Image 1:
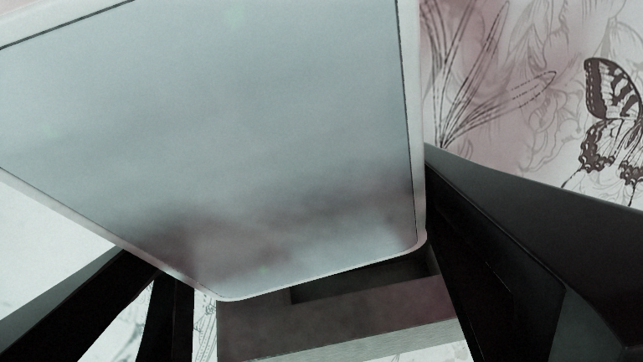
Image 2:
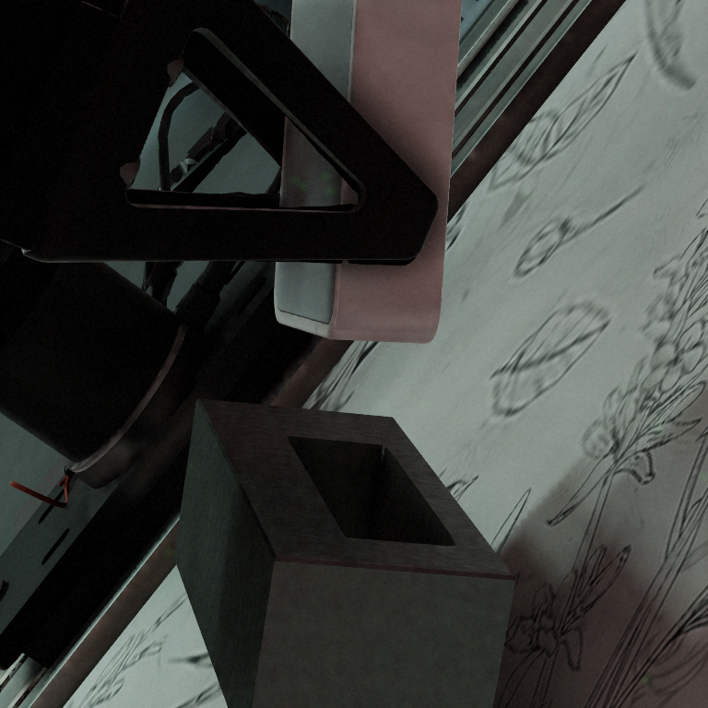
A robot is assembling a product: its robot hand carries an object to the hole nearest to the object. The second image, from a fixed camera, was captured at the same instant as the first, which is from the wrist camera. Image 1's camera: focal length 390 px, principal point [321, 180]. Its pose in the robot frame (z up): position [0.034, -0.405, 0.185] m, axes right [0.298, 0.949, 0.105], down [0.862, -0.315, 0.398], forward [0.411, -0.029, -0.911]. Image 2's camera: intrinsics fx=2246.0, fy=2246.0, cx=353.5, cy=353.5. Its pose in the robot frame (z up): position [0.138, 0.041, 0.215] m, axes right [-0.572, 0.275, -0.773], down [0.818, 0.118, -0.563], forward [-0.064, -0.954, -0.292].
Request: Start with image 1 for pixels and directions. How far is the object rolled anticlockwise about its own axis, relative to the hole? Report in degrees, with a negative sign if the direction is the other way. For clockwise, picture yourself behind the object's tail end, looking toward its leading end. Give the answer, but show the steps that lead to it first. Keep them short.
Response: Across its leading end, its midline runs from [230, 271] to [406, 220]
Matched to the hole, that would run from [230, 270] to [406, 220]
So it's rolled about 0°
=> 0
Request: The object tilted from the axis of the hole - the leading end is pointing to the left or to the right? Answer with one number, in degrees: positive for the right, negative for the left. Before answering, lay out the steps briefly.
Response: Leading end at [316, 246]
50 mm back along its center line: [260, 164]
If it were straight, that would be at [300, 144]
The difference has a component of 38.8 px to the left
At about 4.47 px/mm, that's 38.8 / 4.47 = 8.7 mm
Its tail end leans asin(8.7 / 50) = 10° that way, so its leading end points to the right
=> +10
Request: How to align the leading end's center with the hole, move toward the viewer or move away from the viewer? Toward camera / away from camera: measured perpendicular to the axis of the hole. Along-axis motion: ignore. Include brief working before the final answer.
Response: Image 1: leading end at [316, 246], hole at [364, 260]
Image 2: leading end at [350, 333], hole at [367, 487]
Let g be the gap along the axis, d the offset away from image 1's camera, and s the offset to the right in image 1
s ≈ -17.0 mm
In image 1 it looks 3.3 mm out along the axis: 0.42 g + 0.9 d + 0.12 s = 3.3
In image 2 it looks 31.9 mm out along the axis: 0.96 g + 0.02 d - 0.28 s = 31.9
Solving: g = 28.4 mm, d = -7.3 mm
=> Away
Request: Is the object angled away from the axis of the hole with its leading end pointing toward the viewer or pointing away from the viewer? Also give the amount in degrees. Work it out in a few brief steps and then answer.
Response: Leading end at [316, 246]
50 mm back along its center line: [260, 164]
If it were straight, that would be at [300, 144]
The difference has a component of 14.9 px toward the viewer
At about 3.45 px/mm, that's 14.9 / 3.45 = 4.3 mm
Its tail end leans asin(4.3 / 50) = 5° that way, so its leading end points away from the viewer
=> 5° away
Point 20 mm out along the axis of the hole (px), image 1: [366, 236]
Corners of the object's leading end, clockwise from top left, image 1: [228, 241], [396, 192], [417, 251], [233, 303]
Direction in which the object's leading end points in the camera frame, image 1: [0.24, 0.50, 0.83]
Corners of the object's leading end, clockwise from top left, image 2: [274, 322], [367, 327], [436, 345], [330, 340]
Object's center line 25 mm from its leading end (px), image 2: [357, 216]
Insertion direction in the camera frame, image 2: [-0.15, 0.96, 0.23]
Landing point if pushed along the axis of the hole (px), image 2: [330, 460]
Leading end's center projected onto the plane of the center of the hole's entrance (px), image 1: [322, 280]
